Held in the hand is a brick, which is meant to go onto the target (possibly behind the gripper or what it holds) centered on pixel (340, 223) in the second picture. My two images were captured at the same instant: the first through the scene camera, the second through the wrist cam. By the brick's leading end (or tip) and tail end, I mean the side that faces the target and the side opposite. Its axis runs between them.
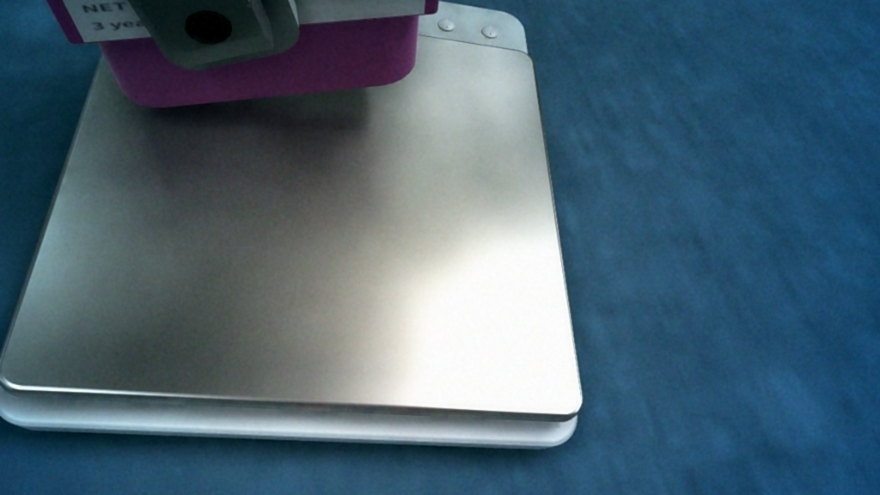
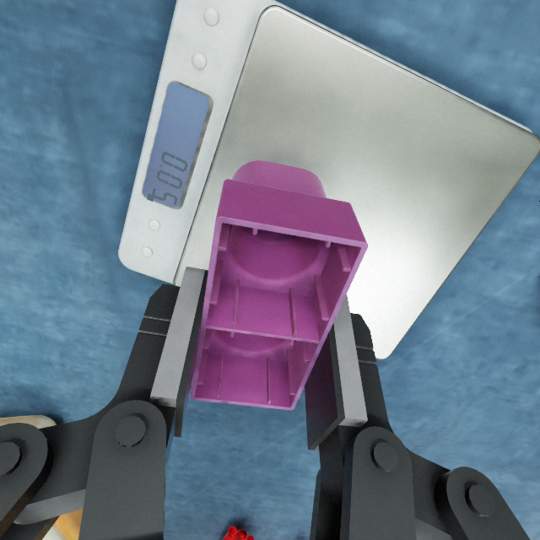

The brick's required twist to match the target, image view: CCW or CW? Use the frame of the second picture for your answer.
CW
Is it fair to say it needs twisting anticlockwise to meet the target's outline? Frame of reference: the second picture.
No
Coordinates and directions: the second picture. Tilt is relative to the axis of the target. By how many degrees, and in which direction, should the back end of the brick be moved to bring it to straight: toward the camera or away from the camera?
9.6°, toward the camera
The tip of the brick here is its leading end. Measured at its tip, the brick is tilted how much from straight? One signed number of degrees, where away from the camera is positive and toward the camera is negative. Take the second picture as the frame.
-9.6°
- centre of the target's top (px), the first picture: [328, 178]
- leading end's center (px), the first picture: [270, 44]
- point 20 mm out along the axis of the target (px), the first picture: [338, 111]
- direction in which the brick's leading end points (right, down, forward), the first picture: [-0.08, 0.46, 0.88]
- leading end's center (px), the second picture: [263, 249]
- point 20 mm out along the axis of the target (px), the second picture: [350, 246]
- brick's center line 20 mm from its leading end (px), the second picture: [263, 288]
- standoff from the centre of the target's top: 12 mm
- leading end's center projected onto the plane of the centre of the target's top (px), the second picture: [264, 235]
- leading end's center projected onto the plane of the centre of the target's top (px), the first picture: [269, 87]
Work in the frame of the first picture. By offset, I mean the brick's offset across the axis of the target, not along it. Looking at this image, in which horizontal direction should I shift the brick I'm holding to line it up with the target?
To the right.
